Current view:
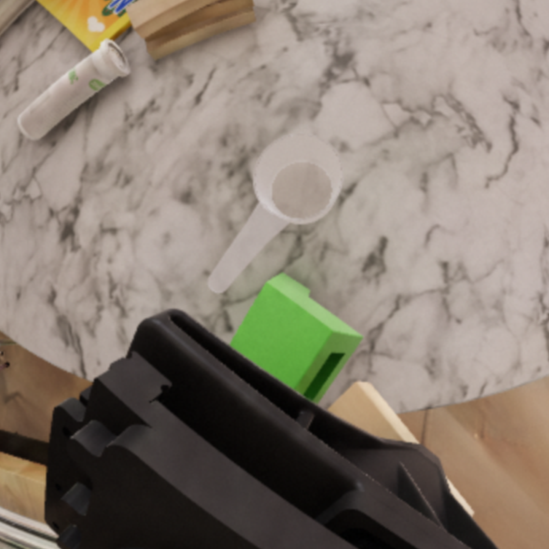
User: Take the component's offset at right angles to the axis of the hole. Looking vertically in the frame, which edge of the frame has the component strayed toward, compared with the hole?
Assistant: The bottom edge
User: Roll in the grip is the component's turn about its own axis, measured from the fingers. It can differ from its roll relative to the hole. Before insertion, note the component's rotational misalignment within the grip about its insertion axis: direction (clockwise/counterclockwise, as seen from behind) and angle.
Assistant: Clockwise, 8°
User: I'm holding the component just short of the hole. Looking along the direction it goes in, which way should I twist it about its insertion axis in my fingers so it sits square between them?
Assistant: Counterclockwise
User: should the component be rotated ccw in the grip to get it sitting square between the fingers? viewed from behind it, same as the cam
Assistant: yes
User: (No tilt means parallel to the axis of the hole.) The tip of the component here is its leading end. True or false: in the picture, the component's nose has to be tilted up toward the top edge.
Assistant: False
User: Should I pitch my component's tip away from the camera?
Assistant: No.
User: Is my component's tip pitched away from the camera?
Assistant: Yes.
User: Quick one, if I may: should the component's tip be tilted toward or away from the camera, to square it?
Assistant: Toward
